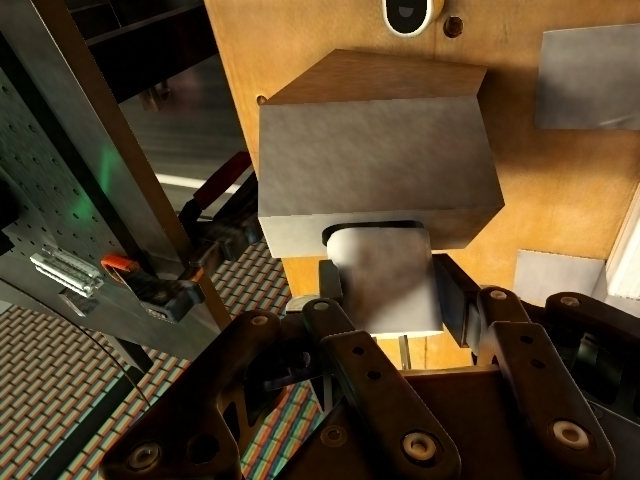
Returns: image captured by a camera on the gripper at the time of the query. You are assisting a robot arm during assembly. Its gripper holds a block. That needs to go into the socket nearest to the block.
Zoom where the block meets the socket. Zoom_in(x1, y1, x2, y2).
zoom_in(310, 200, 510, 400)
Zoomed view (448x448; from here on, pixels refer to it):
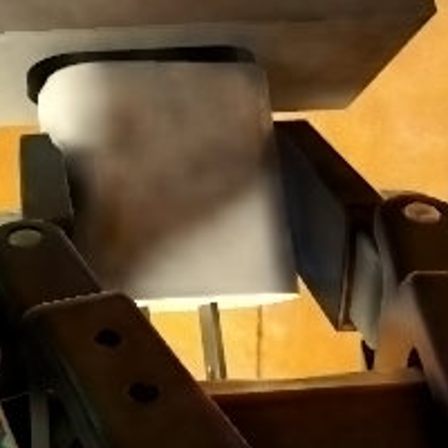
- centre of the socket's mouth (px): (137, 79)
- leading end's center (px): (149, 86)
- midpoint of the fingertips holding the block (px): (158, 169)
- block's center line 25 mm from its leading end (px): (163, 214)
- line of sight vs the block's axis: 72°
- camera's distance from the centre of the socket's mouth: 16.9 cm
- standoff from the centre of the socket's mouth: 2 mm
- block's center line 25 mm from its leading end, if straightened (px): (163, 212)
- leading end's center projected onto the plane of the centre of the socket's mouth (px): (148, 78)
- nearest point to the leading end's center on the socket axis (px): (138, 86)
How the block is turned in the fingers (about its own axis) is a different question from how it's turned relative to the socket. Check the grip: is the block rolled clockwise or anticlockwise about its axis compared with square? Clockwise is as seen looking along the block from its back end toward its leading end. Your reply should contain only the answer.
clockwise
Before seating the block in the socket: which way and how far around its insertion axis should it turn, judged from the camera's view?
counterclockwise 10°
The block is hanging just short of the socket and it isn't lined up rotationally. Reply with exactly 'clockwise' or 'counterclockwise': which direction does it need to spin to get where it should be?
counterclockwise
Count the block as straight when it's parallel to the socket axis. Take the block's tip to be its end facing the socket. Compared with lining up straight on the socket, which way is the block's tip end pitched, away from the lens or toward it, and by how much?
Toward the lens, 4°
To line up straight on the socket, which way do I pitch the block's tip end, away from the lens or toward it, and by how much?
Away from the lens, 4°
